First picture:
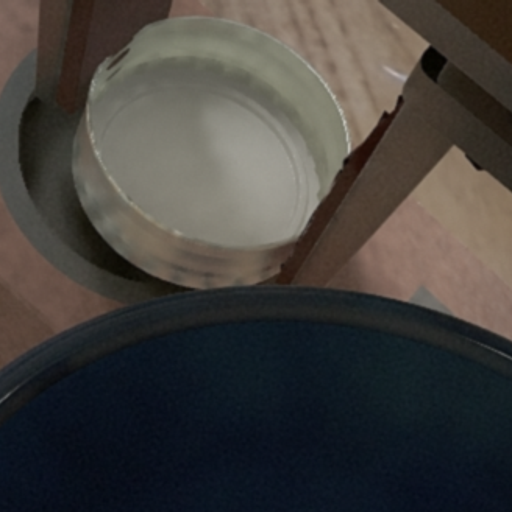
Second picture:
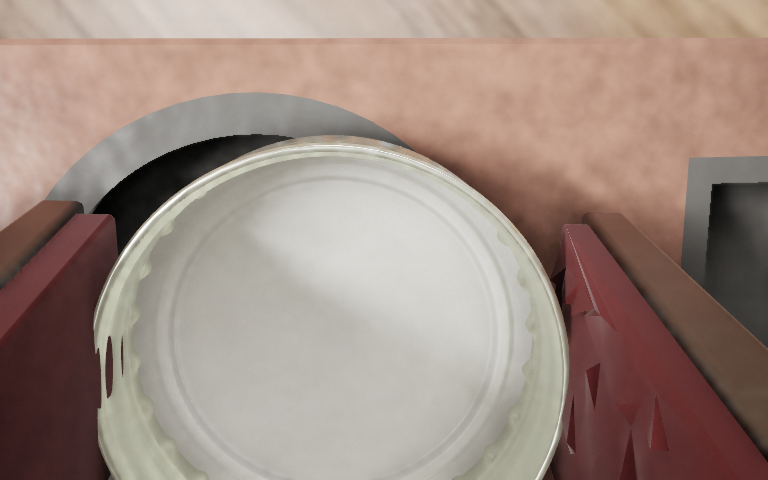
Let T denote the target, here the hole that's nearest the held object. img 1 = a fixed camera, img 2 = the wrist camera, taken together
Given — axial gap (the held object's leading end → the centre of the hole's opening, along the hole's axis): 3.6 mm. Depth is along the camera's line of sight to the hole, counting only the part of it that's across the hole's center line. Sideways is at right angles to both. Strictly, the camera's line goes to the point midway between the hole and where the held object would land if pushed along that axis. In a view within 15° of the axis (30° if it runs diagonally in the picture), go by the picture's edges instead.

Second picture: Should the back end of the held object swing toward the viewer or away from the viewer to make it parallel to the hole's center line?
Away
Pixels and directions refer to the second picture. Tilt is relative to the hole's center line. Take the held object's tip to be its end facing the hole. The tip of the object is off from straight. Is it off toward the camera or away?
away
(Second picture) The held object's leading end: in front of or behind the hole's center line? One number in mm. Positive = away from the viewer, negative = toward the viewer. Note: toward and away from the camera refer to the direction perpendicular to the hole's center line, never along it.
0
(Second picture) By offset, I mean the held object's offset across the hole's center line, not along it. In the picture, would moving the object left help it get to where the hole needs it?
Yes
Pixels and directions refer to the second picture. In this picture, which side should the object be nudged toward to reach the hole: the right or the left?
It should be nudged toward the left.
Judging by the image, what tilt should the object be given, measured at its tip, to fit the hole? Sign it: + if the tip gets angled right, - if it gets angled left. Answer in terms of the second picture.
-6.5°
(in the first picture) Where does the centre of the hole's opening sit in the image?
[149, 160]
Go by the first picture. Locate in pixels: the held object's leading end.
[197, 177]
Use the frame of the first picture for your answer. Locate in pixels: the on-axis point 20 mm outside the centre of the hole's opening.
[194, 98]
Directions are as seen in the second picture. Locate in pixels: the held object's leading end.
[334, 334]
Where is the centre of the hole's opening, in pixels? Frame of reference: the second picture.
[259, 337]
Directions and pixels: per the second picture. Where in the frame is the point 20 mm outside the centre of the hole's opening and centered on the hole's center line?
[261, 423]
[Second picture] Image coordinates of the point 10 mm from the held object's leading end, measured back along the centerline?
[331, 370]
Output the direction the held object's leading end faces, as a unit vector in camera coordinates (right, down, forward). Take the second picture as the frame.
[-0.03, -0.20, 0.98]
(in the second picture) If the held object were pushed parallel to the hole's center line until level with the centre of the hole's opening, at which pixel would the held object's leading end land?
[331, 322]
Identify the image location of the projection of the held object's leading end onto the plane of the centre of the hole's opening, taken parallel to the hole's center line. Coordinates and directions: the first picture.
[189, 187]
